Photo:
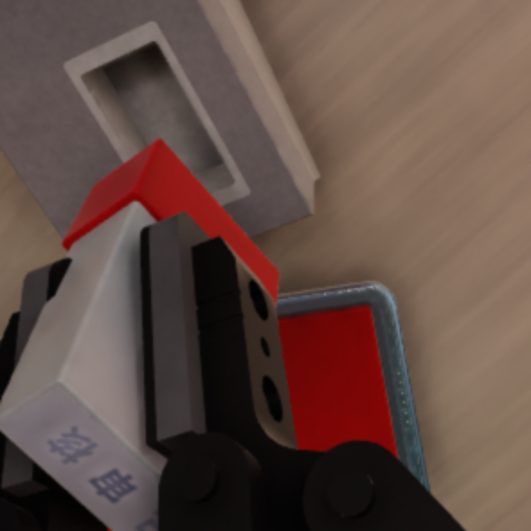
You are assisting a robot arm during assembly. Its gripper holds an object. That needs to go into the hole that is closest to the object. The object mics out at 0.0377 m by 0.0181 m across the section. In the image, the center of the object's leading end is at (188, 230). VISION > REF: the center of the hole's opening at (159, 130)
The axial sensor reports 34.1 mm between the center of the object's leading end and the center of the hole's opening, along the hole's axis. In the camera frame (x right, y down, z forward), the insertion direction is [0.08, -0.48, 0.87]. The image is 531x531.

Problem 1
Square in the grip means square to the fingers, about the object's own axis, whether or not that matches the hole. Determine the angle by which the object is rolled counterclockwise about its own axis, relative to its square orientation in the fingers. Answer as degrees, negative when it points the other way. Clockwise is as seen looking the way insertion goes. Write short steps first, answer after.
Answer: Across its leading end, its midline runs from (125, 161) to (246, 294)
Square in the fingers, that would run from (142, 152) to (230, 302)
So it's rolled about 12° counterclockwise
So: 12
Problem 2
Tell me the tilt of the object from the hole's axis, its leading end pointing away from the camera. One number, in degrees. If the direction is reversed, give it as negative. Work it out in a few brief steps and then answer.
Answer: If it were straight, the object would be seen about 34° from end-on
It's seen about 32° from end-on
Its tail end leans 34 - 32 = 2° toward the camera, so its leading end points away from the camera
So: 2
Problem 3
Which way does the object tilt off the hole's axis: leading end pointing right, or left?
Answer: right
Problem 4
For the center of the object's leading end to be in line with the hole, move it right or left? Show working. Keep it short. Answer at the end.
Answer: Leading end at (188, 230), hole at (159, 130)
Gap along the axis ≈ 34.1 mm
Pushed straight in, it lands at (207, 152)
Its miss has a component of 51.7 px right
Scale that way ≈ 4.29 px/mm
Offset = 51.7 / 4.29 = 12.1 mm
So: left
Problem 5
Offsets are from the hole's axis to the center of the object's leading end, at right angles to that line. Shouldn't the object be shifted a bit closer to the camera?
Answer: Yes
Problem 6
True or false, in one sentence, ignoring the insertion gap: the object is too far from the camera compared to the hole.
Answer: True, it is too far from the camera.
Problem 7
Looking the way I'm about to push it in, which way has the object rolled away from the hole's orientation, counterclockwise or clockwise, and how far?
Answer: Counterclockwise, 12°.
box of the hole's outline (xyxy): [79, 39, 236, 212]
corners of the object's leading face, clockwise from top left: (92, 186), (160, 136), (281, 273), (213, 315)
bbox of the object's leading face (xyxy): [92, 136, 281, 315]
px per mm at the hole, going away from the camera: 3.8
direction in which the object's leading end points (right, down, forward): [0.10, -0.45, 0.89]
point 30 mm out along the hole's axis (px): (135, 195)
